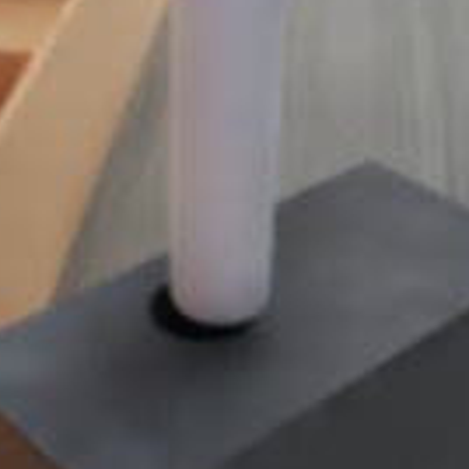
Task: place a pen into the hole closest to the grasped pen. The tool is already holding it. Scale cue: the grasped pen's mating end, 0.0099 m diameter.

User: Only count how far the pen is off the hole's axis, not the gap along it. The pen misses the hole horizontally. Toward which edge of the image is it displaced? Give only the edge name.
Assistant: right
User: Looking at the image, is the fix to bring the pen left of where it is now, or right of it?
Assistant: The fix is to bring it left.
